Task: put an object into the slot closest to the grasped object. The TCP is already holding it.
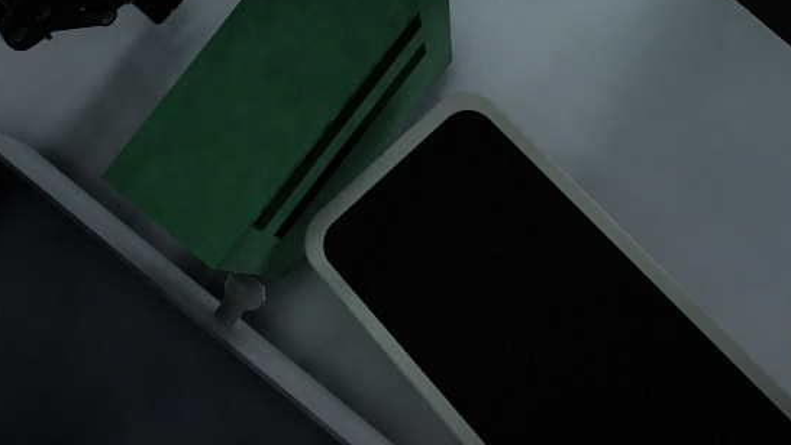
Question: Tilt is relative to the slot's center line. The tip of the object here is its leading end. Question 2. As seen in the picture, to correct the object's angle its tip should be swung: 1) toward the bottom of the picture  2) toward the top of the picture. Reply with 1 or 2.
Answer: 1
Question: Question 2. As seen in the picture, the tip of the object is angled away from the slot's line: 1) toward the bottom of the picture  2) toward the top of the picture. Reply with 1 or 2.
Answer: 2
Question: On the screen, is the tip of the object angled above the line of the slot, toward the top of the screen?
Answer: Yes
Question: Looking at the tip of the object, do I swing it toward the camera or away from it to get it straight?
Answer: Toward
